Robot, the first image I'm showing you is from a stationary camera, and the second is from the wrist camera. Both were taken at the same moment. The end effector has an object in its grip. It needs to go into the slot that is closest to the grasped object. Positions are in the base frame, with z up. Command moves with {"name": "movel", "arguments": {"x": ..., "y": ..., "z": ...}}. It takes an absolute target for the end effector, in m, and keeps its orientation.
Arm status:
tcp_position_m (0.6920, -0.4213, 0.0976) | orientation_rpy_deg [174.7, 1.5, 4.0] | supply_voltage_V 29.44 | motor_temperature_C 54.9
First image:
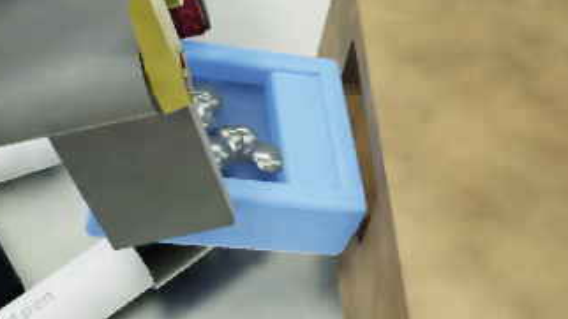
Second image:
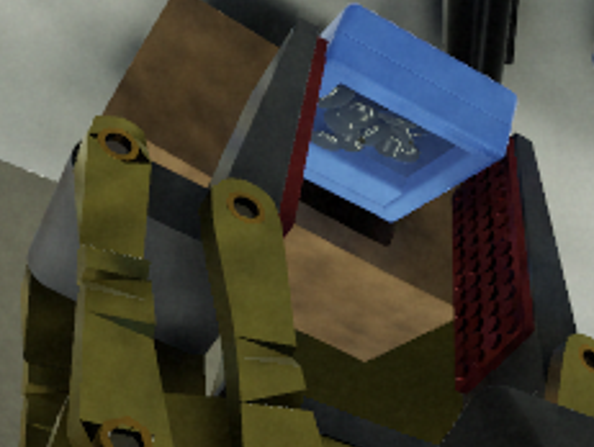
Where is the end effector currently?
(0.6920, -0.4213, 0.0976)
